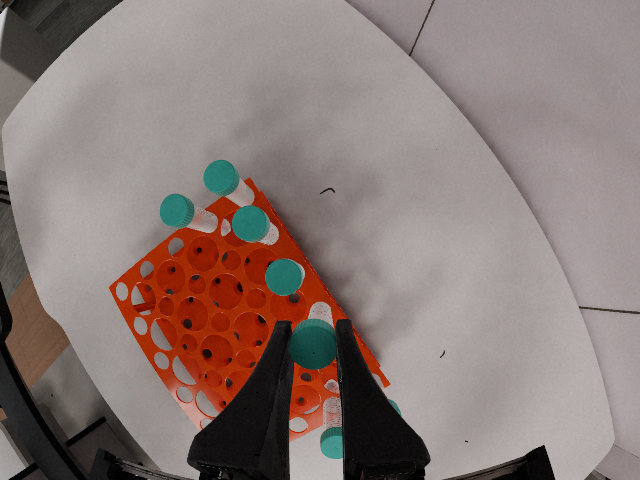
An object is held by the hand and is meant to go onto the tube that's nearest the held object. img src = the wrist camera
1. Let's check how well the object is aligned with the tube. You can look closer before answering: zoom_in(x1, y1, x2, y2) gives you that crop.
zoom_in(250, 270, 350, 370)
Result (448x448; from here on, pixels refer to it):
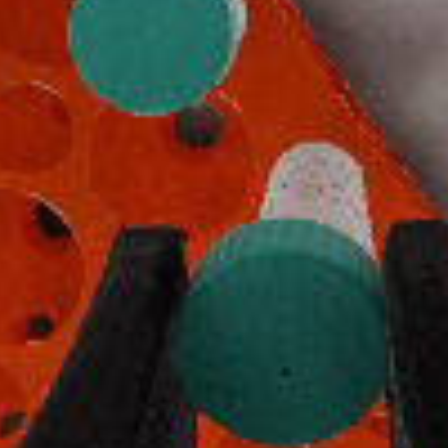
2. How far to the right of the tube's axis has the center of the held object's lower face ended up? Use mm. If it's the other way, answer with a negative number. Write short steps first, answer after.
Leading end at [288, 314], tube at [311, 277]
Gap along the axis ≈ 33.0 mm
Pushed straight on, it lands at [295, 247]
Its miss has a component of 16.4 px left
Scale that way ≈ 7.89 px/mm
Offset = 16.4 / 7.89 = 2.1 mm
=> -2.1
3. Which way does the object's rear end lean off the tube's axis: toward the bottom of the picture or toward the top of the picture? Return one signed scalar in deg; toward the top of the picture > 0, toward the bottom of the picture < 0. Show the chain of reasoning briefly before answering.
Leading end at [288, 314]
10 mm back along its center line: [283, 351]
If it were straight, that would be at [285, 341]
The difference has a component of 9.6 px toward the bottom of the picture
At about 9.88 px/mm, that's 9.6 / 9.88 = 1.0 mm
Its rear end leans asin(1.0 / 10) = 6° that way, so its leading end points toward the top of the picture
=> -6
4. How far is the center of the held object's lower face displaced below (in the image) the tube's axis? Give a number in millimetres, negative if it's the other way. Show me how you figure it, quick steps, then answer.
Leading end at [288, 314], tube at [311, 277]
Gap along the axis ≈ 33.0 mm
Pushed straight on, it lands at [295, 247]
Its miss has a component of 30.5 px toward the top of the picture
Scale that way ≈ 7.57 px/mm
Offset = 30.5 / 7.57 = 4.0 mm
=> -4.0
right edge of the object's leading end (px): [393, 315]
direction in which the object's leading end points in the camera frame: [0.03, -0.02, 1.00]
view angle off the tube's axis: 14 deg
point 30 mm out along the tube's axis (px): [308, 343]
